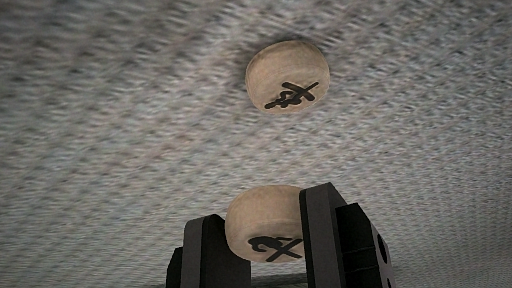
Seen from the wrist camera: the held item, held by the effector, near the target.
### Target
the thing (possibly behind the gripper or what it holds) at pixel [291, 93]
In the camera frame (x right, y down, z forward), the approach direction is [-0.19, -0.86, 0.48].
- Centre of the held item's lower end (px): [274, 206]
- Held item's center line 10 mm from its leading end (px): [276, 243]
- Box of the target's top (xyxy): [252, 68, 329, 116]
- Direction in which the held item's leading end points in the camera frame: [-0.03, -0.81, 0.58]
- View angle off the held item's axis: 61 deg
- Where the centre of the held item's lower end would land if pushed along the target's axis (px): [248, 93]
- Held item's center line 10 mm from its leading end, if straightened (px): [283, 244]
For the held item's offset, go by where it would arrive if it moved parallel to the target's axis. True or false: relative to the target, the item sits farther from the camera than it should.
False
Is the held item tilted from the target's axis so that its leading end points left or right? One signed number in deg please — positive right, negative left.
+8
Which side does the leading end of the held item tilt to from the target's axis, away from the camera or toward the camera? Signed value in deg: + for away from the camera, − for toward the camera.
+8
